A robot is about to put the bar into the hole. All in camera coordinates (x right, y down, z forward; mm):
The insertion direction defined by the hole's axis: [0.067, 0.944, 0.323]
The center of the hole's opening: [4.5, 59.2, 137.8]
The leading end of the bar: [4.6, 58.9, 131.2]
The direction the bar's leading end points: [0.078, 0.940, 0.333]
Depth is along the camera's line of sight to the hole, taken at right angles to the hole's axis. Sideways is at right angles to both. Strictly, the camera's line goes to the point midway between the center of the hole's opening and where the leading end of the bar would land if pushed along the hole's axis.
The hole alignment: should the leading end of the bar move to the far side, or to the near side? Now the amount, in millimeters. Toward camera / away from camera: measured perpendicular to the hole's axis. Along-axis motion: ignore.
6 mm to the far side
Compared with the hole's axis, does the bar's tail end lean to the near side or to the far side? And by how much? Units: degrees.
1° to the near side
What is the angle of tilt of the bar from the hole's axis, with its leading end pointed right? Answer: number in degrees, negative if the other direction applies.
+1
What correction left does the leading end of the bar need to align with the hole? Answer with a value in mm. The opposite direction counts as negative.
0
